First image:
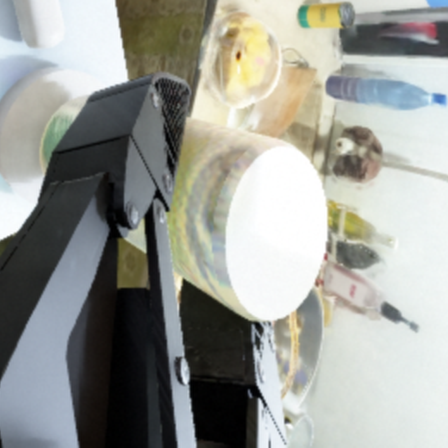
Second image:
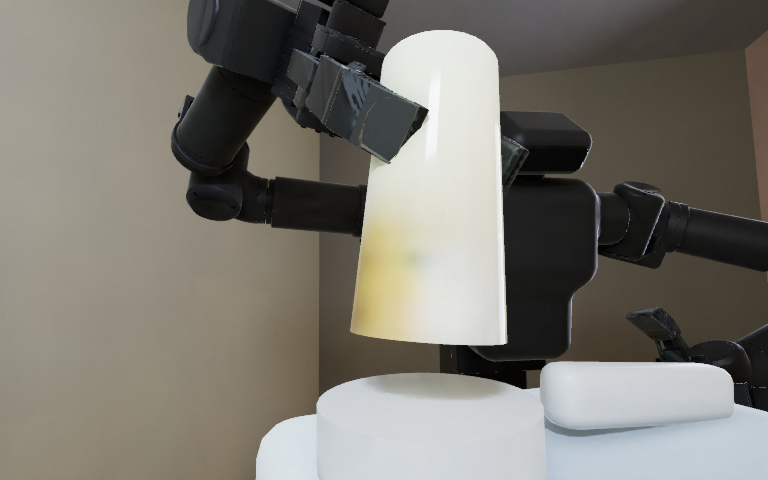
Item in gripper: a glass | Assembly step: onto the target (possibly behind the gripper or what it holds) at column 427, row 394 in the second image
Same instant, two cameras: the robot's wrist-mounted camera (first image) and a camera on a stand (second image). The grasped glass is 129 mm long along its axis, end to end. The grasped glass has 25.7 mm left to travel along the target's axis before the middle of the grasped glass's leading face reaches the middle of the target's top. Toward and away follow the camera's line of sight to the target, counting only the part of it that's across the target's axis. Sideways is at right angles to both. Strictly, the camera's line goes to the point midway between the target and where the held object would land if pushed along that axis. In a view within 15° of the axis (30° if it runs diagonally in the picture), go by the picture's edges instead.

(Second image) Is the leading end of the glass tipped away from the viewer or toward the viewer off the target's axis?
Toward
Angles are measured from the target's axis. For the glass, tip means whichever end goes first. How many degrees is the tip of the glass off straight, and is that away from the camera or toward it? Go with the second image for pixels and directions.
3.7°, toward the camera
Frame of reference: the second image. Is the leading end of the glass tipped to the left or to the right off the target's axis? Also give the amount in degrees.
Left, 3.8°
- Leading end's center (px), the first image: (89, 147)
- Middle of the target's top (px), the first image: (67, 138)
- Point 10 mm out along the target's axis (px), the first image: (74, 141)
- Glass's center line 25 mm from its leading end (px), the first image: (109, 156)
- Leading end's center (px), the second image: (427, 335)
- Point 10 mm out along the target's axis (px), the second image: (426, 370)
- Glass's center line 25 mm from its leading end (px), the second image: (429, 278)
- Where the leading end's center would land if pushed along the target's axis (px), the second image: (428, 395)
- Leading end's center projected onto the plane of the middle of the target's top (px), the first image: (70, 137)
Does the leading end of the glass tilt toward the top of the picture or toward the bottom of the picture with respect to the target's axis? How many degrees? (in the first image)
Down, 2.4°
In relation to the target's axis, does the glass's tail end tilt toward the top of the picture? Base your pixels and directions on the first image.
Yes
